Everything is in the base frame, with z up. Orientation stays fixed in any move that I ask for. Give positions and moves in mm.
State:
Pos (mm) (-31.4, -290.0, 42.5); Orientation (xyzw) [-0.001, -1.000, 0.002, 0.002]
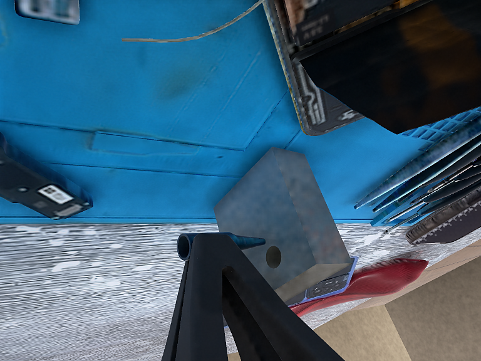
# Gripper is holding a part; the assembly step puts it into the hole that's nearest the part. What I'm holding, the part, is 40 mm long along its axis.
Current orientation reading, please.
[-0.001, -1.000, 0.002, 0.002]
